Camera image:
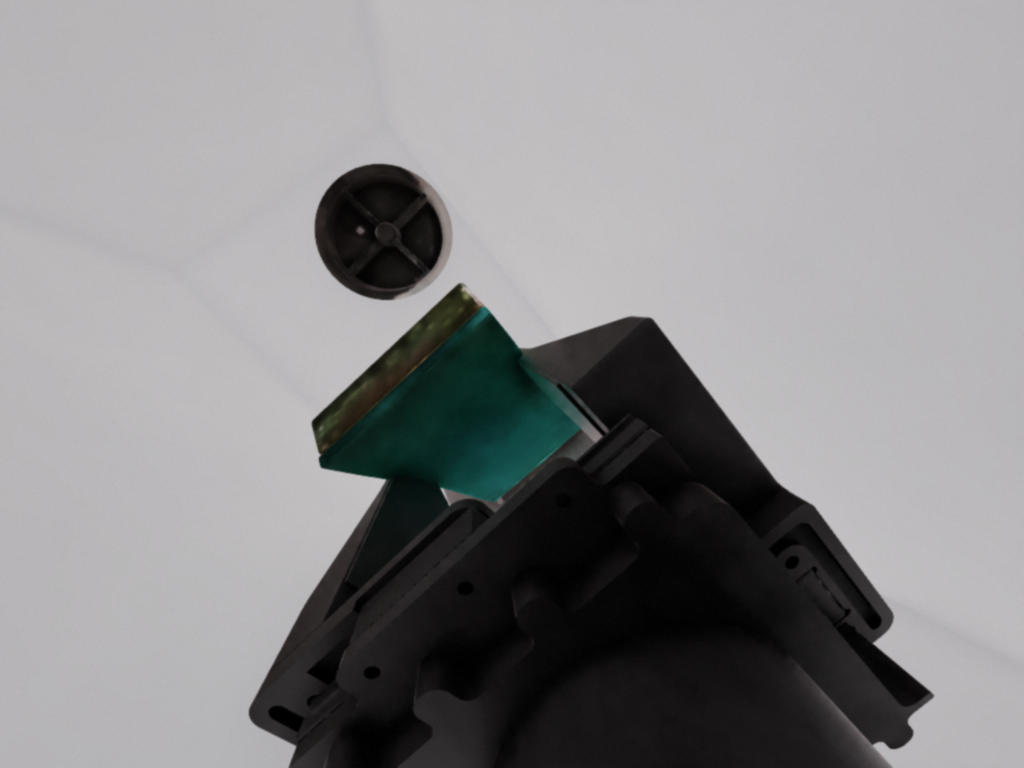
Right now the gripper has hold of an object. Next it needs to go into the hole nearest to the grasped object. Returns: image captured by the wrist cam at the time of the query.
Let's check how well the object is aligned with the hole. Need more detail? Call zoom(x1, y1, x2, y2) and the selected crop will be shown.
zoom(280, 250, 630, 600)
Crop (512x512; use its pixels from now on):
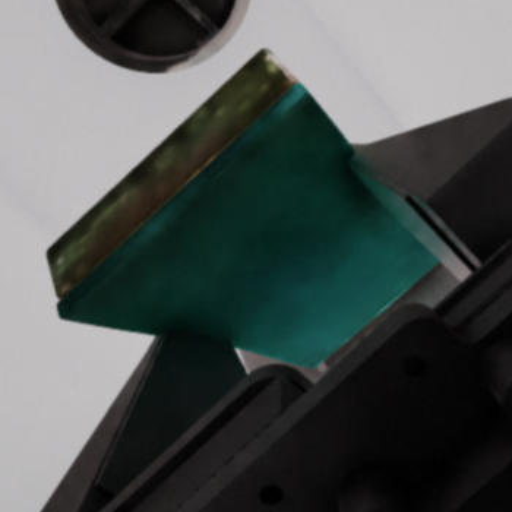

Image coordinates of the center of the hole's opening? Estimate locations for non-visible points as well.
(369, 294)

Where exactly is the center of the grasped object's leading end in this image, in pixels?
(366, 293)

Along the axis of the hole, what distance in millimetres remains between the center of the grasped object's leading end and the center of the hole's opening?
Unclear when looking along the axis: roughly 0 to 7 mm. A side view would help.

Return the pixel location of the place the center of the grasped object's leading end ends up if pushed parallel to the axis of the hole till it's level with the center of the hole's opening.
(368, 293)

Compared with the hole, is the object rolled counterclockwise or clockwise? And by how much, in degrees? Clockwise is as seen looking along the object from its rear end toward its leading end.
clockwise, 1°

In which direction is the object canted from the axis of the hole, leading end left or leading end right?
right

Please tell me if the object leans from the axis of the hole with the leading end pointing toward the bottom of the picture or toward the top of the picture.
down

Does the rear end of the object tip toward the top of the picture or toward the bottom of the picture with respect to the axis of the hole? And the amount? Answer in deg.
up, 11°
